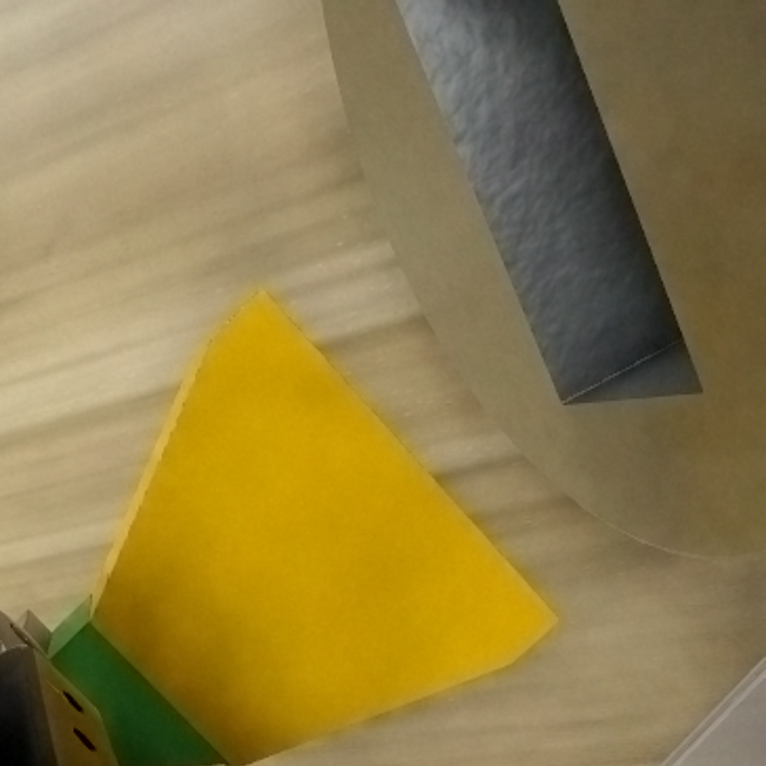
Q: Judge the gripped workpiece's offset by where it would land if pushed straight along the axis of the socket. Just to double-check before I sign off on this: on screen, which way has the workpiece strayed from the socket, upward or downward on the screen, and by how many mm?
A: Downward, 26.8 mm
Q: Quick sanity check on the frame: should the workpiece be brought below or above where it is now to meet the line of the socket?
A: Above
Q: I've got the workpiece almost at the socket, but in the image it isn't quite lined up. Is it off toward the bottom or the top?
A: bottom
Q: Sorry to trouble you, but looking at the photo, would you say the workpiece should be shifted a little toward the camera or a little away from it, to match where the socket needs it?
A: toward
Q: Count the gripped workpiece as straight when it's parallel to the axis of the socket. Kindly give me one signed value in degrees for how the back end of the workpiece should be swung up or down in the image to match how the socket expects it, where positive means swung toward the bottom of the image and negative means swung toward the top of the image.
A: -16°
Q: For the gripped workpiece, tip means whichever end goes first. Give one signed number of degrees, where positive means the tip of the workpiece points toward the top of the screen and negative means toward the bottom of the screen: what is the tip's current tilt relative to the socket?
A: 16
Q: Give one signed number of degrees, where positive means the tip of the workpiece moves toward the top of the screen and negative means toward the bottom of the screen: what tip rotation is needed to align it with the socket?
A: -16
